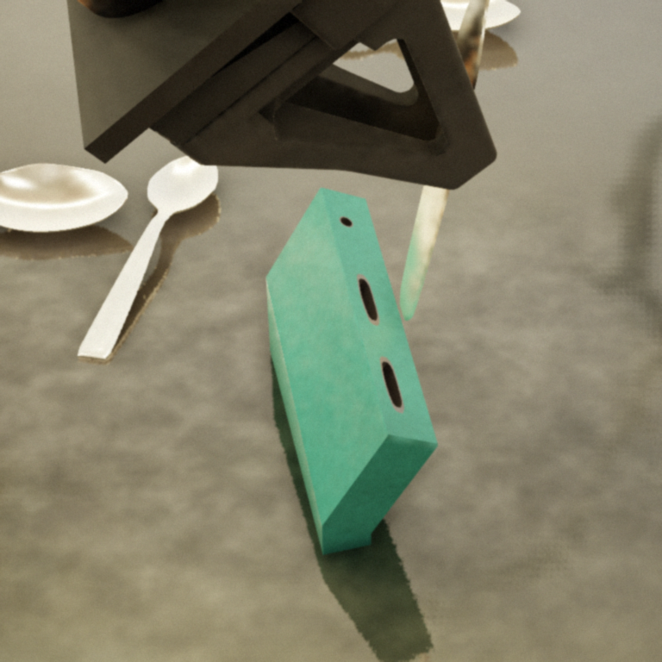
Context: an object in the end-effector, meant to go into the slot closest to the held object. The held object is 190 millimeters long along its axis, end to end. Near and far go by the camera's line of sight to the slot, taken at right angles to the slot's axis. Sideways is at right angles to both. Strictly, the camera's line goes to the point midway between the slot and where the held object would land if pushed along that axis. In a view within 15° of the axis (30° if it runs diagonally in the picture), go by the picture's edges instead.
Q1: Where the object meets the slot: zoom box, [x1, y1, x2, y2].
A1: [260, 110, 560, 410]
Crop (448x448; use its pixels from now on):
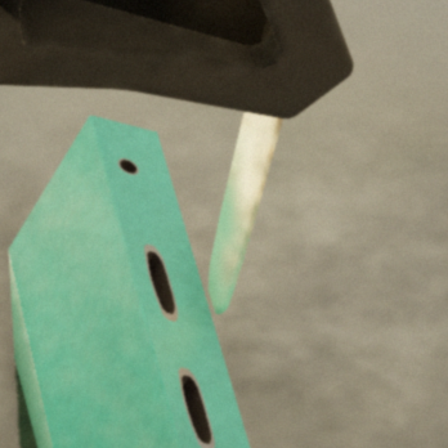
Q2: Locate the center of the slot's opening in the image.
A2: [160, 282]
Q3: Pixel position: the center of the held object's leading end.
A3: [213, 303]
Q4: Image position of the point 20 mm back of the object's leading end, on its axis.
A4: [237, 219]
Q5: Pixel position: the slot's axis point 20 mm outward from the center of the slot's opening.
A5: [212, 204]
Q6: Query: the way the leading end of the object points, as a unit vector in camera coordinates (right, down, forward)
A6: [-0.18, 0.73, 0.66]
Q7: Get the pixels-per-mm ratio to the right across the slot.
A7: 5.5
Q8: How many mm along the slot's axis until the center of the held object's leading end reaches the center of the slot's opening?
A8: 2.9 mm
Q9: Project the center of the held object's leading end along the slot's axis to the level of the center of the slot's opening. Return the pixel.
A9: [206, 314]
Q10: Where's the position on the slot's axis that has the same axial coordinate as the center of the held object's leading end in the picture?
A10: [167, 271]
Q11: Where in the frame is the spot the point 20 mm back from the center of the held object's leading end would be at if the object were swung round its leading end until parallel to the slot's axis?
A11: [267, 226]
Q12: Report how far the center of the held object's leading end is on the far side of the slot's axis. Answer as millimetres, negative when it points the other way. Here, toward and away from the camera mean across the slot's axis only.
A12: -0.4
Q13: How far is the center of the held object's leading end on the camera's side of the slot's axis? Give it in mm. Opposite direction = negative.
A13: 0.4
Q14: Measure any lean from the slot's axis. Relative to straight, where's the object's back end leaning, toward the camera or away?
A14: It's leaning toward the camera.
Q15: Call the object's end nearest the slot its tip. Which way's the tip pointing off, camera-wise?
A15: Away from the camera.
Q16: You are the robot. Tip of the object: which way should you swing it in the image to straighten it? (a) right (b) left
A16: b
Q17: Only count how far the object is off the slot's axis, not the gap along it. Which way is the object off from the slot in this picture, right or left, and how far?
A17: Right, 10.1 mm
